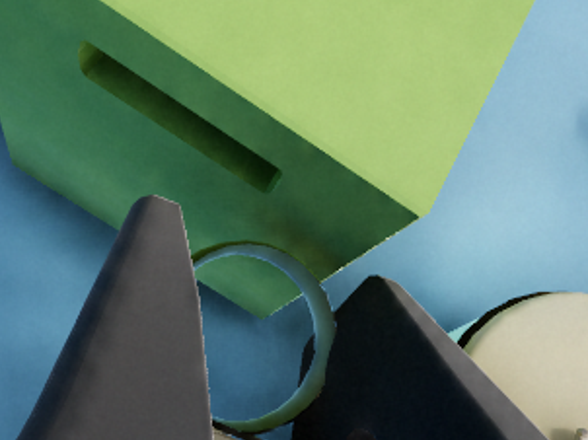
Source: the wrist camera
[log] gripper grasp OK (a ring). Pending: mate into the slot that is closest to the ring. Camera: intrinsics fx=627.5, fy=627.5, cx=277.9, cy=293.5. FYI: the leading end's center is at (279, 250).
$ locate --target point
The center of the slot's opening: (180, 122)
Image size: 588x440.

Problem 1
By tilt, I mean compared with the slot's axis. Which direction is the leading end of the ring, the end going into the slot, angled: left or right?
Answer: left

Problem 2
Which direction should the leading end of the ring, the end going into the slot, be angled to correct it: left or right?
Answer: right

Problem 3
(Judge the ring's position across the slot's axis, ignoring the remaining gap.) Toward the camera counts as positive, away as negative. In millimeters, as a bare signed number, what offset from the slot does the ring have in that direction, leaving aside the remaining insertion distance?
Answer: -9

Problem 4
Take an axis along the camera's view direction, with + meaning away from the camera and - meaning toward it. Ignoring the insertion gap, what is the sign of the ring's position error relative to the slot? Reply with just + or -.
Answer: +

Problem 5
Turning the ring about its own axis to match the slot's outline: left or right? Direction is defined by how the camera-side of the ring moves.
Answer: left

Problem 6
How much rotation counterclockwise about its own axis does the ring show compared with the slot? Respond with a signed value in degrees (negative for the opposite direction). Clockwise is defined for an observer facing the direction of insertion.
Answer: -8

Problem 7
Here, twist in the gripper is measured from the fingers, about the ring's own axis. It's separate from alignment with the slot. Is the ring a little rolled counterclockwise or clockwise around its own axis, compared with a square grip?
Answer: counterclockwise

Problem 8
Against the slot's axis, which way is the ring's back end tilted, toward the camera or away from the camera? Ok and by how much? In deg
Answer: 5° away

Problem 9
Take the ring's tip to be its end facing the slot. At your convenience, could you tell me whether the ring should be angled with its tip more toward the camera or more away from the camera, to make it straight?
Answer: Away

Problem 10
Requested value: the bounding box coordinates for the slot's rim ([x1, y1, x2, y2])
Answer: [77, 34, 287, 197]

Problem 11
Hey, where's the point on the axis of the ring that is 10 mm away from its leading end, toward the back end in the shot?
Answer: (244, 337)

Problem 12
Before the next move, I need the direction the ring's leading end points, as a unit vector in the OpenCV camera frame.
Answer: [0.37, -0.91, 0.22]

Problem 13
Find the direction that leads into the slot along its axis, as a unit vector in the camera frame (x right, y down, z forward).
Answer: [0.47, -0.82, 0.32]

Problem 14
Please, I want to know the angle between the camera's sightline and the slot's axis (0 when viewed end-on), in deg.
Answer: 63

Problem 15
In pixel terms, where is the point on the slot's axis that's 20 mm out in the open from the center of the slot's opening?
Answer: (49, 309)

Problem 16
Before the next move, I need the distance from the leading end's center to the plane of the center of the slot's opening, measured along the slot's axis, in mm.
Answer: 1
